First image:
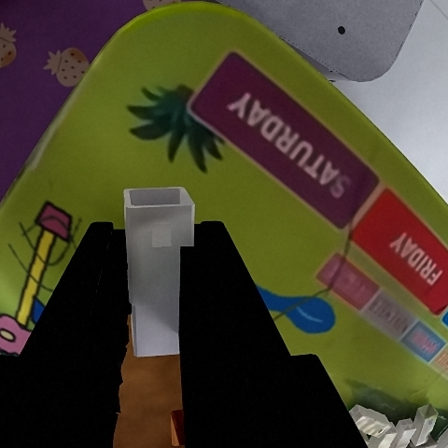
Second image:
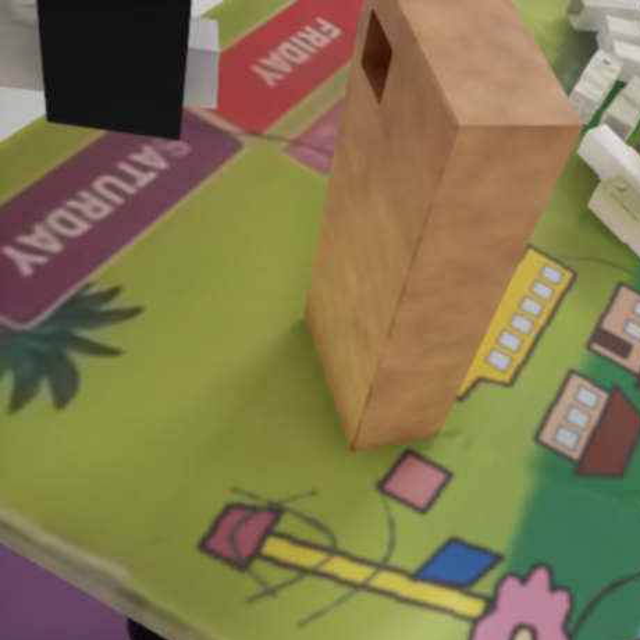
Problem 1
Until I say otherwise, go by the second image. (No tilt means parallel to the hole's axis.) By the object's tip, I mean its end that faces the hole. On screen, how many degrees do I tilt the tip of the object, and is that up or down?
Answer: 7°, up
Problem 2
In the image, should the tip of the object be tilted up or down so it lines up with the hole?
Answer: up
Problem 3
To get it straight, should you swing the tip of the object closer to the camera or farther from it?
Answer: farther
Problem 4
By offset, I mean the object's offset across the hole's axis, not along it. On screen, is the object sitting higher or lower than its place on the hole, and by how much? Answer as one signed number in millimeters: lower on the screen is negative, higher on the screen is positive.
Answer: -1.7 mm
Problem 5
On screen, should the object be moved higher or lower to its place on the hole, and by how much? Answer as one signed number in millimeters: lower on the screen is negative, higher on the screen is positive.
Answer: +1.7 mm
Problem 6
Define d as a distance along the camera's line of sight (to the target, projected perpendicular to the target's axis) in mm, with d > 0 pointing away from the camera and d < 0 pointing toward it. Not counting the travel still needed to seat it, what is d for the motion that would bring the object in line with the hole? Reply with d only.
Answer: 2.7
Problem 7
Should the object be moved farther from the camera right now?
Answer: Yes
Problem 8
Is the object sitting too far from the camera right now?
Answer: No
